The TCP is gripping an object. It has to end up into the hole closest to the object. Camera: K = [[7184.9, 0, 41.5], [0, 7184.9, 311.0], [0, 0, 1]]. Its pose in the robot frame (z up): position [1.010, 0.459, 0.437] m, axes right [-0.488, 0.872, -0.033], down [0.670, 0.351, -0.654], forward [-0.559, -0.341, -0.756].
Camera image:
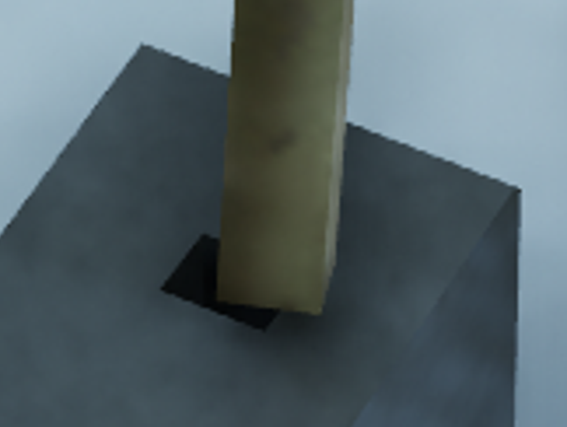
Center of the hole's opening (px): [233, 282]
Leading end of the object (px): [275, 283]
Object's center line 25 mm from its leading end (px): [290, 56]
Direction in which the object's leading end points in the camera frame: [-0.02, 0.70, 0.71]
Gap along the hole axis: 2 mm
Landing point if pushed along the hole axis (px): [275, 300]
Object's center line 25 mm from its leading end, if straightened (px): [272, 72]
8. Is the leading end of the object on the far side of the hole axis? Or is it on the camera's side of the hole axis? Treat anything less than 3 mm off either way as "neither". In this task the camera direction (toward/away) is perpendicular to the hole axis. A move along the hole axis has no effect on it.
neither
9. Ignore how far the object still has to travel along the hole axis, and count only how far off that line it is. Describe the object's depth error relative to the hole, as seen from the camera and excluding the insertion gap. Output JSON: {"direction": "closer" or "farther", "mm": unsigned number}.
{"direction": "closer", "mm": 2}
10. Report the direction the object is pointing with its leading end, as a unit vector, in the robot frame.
[0.09, -0.01, -1.00]
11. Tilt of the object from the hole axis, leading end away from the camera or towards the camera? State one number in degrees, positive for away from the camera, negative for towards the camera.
-4
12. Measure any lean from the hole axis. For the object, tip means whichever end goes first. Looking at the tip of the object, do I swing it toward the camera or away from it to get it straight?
Away
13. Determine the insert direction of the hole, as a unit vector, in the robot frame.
[0.00, 0.00, -1.00]
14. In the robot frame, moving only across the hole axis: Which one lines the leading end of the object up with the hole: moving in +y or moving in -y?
-y
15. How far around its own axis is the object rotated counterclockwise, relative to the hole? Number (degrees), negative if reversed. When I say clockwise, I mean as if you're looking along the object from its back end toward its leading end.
19
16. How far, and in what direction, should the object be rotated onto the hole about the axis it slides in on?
19 degrees clockwise
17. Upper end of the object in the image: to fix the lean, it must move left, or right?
left
